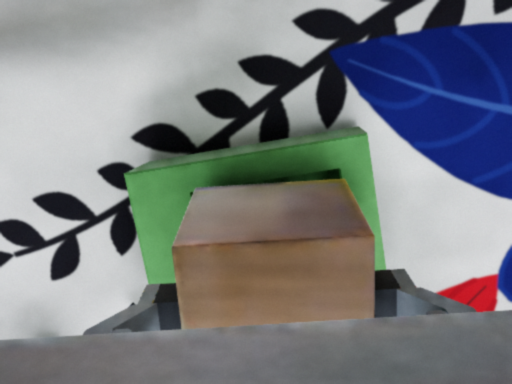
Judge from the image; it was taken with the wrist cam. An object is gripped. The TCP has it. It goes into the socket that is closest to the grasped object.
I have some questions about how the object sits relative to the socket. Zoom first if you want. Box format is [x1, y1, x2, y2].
[120, 90, 410, 380]
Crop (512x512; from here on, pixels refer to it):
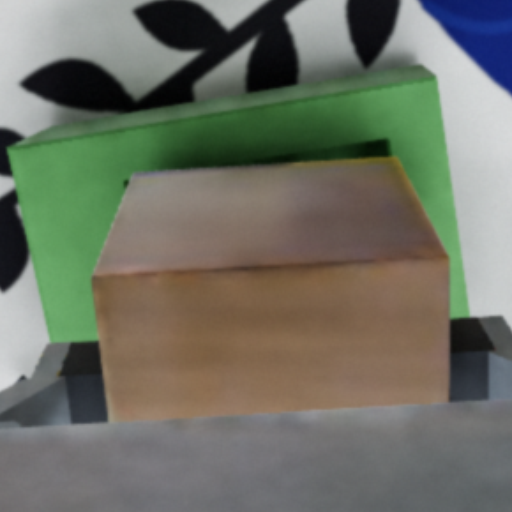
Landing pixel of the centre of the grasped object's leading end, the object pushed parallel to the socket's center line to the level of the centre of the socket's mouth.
(273, 277)
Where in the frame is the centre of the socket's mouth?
(276, 288)
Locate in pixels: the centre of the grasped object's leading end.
(272, 285)
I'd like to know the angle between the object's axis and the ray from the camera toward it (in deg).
24 deg
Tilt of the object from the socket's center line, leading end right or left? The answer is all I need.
Left
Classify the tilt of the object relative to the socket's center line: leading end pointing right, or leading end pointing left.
Left
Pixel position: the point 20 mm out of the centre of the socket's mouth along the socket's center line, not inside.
(271, 316)
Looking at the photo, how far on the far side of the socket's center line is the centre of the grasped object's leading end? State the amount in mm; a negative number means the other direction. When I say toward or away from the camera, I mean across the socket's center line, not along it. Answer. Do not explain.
-2.6
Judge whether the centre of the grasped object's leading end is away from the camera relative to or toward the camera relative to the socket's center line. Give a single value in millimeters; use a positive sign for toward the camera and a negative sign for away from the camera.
+2.6
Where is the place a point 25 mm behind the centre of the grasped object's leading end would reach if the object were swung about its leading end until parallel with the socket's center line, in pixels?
(264, 322)
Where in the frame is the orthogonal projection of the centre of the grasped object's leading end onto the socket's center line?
(274, 297)
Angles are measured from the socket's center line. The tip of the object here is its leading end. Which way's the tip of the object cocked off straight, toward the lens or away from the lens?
Toward
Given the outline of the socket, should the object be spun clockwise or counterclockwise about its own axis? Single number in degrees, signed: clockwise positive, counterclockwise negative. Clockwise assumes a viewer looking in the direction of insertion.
-7
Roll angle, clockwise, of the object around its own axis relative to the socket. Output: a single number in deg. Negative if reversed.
+7
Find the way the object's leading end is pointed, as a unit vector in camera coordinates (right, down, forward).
[0.01, -0.31, 0.95]
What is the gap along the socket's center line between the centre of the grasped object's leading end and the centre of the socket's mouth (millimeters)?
6.5 mm
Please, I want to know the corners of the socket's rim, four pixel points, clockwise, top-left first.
(123, 180), (389, 137), (427, 395), (172, 426)
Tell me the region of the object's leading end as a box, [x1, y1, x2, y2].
[132, 155, 401, 404]
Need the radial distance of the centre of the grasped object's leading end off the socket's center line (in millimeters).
2.8 mm
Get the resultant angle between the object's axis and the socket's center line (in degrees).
8 deg
